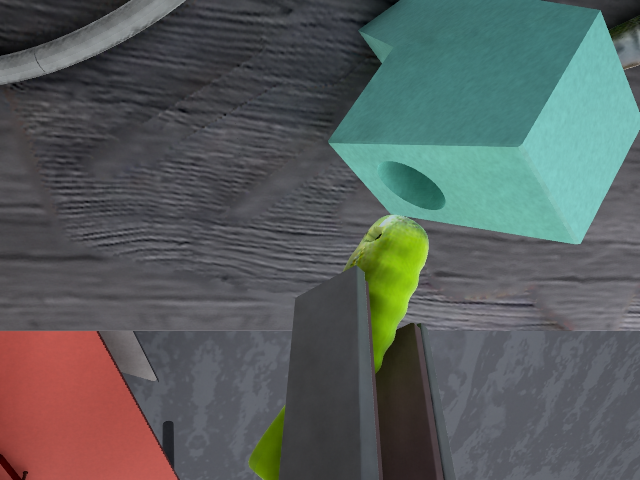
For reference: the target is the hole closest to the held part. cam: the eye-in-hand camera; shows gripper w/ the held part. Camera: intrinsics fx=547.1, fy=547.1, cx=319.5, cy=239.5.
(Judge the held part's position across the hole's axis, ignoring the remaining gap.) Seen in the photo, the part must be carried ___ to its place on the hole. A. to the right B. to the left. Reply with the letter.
B
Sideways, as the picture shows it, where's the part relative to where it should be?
Too far right
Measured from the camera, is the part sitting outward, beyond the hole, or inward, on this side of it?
Inward
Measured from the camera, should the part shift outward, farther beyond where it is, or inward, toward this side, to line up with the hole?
Outward
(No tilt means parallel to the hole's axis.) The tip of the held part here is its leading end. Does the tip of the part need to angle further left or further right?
Further right
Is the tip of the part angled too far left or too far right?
Too far left
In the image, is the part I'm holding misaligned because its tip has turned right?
No
